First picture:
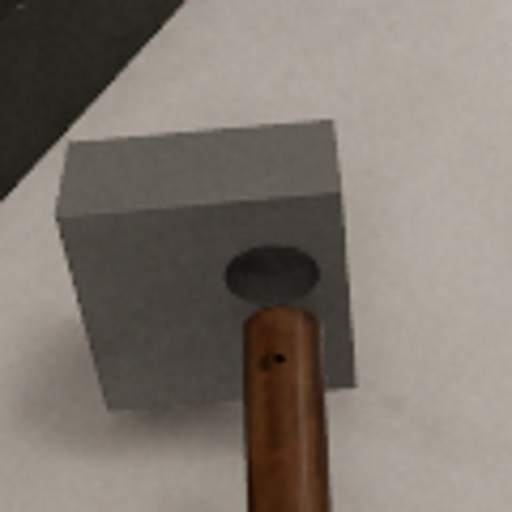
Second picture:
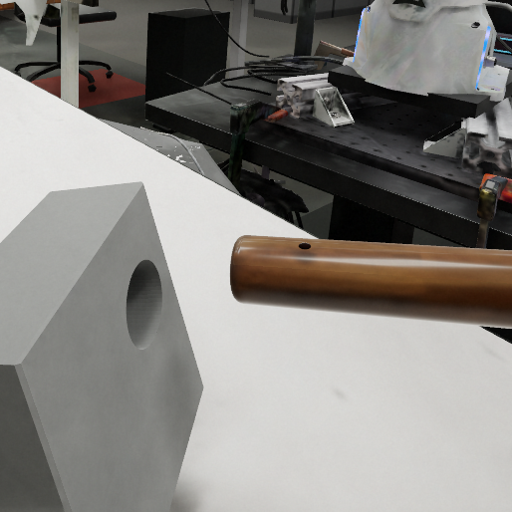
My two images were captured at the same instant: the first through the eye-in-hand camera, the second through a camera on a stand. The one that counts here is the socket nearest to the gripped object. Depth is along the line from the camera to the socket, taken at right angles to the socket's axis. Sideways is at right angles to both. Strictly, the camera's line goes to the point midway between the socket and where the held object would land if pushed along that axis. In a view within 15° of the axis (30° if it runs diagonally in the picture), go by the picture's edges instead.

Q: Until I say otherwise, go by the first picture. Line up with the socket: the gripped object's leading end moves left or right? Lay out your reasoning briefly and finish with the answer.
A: Leading end at (281, 319), socket at (271, 275)
Gap along the axis ≈ 22.4 mm
Pushed straight in, it lands at (278, 252)
Its miss has a component of 7.7 px right
Scale that way ≈ 4.48 px/mm
Offset = 7.7 / 4.48 = 1.7 mm
=> Left
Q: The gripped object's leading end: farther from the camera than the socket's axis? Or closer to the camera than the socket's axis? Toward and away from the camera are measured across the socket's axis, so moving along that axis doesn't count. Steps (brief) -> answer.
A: The first picture: leading end at (281, 319), socket at (271, 275)
The second picture: leading end at (233, 267), socket at (145, 302)
Let g be the gap along the axis, d the offset away from the first picture's camera, and s the offset to the right in the first picture
s ≈ 1.7 mm
In the first picture it looks 9.2 mm out along the axis: 0.64 g + 0.77 d = 9.2
In the second picture it looks 19.5 mm out along the axis: 0.91 g + 0.22 d + 0.35 s = 19.5
Solving: g = 22.4 mm, d = -6.7 mm
=> Closer
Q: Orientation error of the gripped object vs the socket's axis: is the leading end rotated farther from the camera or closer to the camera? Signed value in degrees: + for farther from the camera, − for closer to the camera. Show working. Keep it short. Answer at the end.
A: Leading end at (281, 319)
30 mm back along its center line: (286, 438)
If it were straight, that would be at (286, 425)
The difference has a component of 13.6 px farther from the camera
At about 3.6 px/mm, that's 13.6 / 3.6 = 3.8 mm
Its tail end leans asin(3.8 / 30) = 7° that way, so its leading end points closer to the camera
=> -7
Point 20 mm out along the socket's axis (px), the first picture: (274, 336)
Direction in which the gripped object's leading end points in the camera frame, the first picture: [-0.07, -0.73, 0.68]
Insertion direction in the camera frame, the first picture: [-0.08, -0.64, 0.76]
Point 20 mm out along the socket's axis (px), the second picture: (228, 301)
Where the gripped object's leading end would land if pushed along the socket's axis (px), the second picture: (140, 271)
